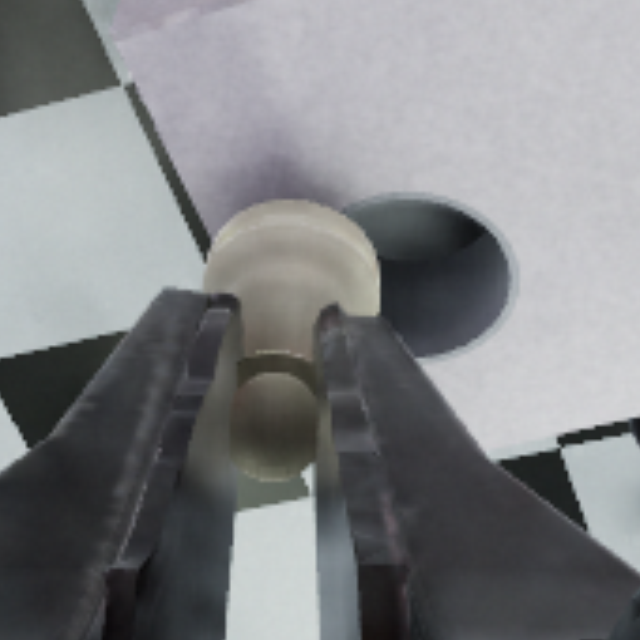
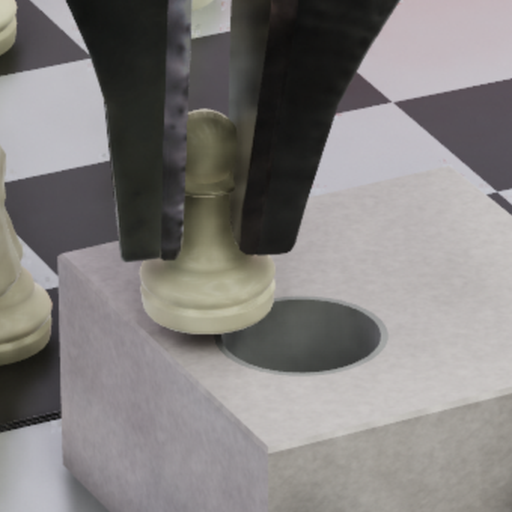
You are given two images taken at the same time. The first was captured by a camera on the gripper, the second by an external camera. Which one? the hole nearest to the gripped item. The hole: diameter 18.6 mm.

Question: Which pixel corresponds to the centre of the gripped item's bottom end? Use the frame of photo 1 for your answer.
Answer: (294, 264)

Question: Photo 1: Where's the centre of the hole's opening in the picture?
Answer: (409, 281)

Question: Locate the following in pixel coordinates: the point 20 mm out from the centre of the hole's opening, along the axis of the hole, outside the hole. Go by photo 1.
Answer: (407, 431)

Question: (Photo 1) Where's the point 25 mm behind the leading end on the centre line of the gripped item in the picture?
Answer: (268, 466)

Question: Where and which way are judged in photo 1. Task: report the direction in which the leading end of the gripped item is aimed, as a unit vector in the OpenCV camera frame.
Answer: [0.07, -0.55, 0.83]

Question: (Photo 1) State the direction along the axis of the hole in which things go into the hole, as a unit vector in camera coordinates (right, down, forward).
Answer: [0.06, -0.53, 0.85]

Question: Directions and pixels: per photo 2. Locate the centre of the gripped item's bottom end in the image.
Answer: (208, 304)

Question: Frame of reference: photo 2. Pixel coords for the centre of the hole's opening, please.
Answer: (301, 335)

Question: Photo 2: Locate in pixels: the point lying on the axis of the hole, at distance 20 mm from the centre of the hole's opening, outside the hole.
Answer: (301, 181)

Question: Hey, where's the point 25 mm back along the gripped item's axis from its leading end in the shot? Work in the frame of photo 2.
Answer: (203, 113)

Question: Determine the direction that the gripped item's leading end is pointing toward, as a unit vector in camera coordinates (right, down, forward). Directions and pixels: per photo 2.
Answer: [0.00, 0.88, 0.47]

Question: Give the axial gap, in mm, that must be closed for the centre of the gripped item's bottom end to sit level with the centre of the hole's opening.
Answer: 2.9 mm

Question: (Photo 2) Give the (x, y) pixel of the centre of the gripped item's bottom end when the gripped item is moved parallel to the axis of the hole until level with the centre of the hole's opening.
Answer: (208, 326)

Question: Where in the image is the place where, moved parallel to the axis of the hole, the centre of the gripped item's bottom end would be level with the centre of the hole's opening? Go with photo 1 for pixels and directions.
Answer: (296, 245)

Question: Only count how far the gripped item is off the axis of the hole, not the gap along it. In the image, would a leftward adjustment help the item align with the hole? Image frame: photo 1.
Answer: No

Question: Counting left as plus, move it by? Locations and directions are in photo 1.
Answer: -10.7 mm

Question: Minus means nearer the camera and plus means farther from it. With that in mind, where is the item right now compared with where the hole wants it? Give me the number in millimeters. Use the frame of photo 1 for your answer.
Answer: -3.3 mm

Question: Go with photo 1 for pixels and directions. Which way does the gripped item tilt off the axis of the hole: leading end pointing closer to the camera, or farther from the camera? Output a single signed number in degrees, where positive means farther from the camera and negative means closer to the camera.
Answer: -1

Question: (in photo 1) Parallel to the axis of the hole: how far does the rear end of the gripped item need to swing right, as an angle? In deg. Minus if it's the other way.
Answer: 1

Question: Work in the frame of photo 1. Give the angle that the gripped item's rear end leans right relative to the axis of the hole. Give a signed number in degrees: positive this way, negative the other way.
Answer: -1
